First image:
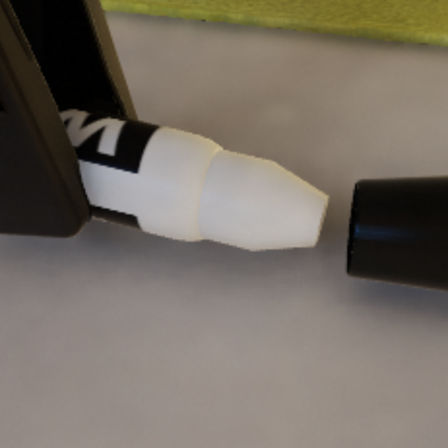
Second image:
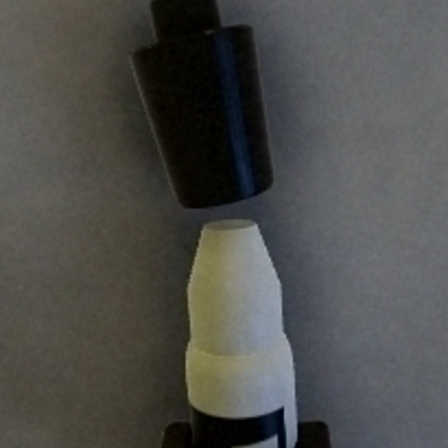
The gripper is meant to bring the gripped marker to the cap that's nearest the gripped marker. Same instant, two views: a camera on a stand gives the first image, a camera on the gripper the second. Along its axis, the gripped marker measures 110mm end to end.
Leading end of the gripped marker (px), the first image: [321, 221]
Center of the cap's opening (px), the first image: [353, 229]
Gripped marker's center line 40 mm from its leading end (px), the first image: [95, 165]
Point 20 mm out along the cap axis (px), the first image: [230, 222]
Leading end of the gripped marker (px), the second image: [229, 224]
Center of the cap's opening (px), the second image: [225, 190]
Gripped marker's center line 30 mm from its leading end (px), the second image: [241, 399]
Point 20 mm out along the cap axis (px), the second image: [254, 308]
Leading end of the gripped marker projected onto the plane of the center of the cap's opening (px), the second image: [221, 192]
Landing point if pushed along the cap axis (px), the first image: [354, 223]
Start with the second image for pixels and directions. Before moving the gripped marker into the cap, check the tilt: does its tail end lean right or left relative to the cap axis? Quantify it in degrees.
Left, 10°
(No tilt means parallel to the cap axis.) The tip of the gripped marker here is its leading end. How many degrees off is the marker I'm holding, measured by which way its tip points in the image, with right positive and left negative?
10°
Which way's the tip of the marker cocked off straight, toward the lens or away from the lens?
Away
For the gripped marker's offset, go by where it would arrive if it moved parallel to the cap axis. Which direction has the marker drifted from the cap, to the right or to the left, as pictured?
It has drifted to the left.
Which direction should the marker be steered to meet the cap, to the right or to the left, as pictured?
It should be steered to the right.
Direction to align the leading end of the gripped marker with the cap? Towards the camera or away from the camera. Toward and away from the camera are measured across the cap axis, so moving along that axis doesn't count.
Away
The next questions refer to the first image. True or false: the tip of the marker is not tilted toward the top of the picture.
True
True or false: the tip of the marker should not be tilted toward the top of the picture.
False
